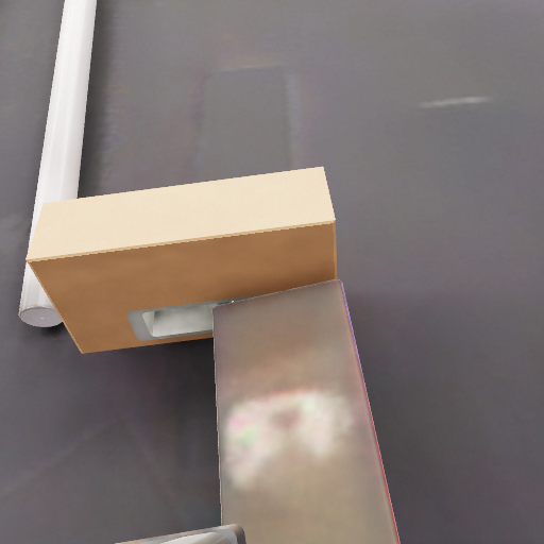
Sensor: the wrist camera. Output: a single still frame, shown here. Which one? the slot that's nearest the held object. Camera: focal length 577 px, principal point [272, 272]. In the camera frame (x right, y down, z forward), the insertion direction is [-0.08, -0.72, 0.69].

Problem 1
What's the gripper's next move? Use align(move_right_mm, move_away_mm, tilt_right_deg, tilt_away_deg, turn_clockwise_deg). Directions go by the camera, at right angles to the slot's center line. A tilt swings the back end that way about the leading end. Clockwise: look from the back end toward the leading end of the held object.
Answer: align(-28.1, 10.2, -1, -5, 7)
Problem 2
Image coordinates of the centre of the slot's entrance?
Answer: [209, 317]
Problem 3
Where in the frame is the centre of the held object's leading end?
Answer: [279, 301]
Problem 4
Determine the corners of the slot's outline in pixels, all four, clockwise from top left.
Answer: [141, 312], [271, 296], [275, 321], [151, 337]
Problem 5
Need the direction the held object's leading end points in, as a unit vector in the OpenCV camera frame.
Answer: [-0.10, -0.78, 0.62]
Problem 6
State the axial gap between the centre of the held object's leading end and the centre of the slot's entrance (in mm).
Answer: 2.1 mm
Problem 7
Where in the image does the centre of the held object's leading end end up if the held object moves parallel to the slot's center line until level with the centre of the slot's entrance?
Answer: [278, 297]
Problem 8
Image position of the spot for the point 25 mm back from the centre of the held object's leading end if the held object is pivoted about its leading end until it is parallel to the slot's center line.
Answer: [285, 352]
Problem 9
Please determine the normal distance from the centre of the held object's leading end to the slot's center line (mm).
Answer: 29.9 mm
